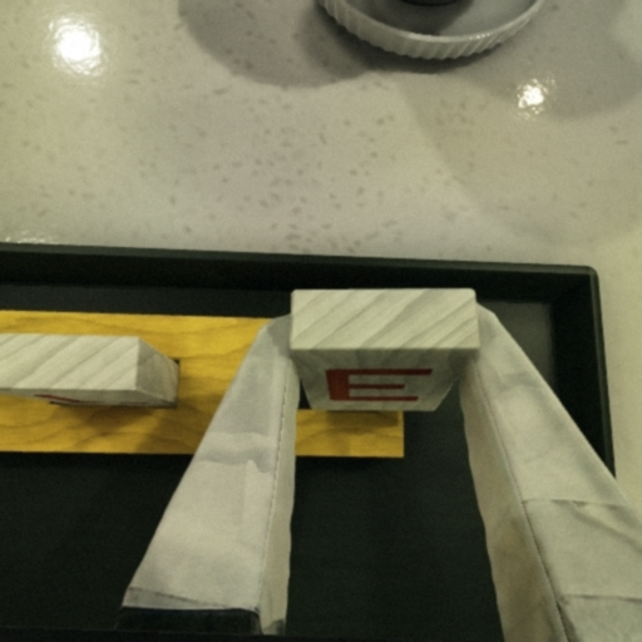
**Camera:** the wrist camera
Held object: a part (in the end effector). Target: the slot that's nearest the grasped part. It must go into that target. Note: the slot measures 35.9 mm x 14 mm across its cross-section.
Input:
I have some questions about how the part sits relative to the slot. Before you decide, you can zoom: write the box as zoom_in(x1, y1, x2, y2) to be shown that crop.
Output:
zoom_in(190, 210, 530, 550)
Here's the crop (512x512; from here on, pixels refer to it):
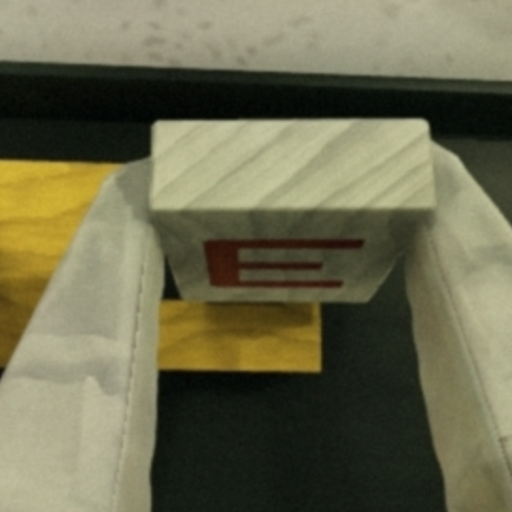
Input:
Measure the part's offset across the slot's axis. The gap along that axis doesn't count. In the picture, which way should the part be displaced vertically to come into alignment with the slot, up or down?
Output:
Up
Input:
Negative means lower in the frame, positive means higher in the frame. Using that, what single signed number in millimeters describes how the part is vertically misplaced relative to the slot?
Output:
-2 mm
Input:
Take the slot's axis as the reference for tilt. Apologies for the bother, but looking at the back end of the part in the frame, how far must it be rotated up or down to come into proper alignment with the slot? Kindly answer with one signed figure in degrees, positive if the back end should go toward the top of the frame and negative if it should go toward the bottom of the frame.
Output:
-8.5°
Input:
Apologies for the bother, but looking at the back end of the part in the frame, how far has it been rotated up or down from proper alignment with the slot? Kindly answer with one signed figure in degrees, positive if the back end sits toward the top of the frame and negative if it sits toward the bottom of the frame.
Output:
+8.5°
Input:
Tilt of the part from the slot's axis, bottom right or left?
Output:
Right
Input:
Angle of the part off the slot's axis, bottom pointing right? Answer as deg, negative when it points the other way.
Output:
6.8
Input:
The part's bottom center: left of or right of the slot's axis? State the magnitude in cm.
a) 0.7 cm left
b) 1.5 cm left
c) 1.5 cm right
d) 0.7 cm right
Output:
c
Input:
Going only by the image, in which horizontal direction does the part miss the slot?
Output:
Rightward
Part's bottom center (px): (274, 270)
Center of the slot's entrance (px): (188, 265)
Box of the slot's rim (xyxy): [93, 226, 280, 304]
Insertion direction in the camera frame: [-0.07, 0.20, 0.98]
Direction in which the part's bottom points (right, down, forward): [0.05, 0.35, 0.94]
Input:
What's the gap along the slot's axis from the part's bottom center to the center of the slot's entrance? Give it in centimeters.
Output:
Unclear from nearly end-on: about 0.8 to 2.5 cm. A look from the side would settle it.
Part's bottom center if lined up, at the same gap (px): (191, 259)
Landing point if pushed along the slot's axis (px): (265, 275)
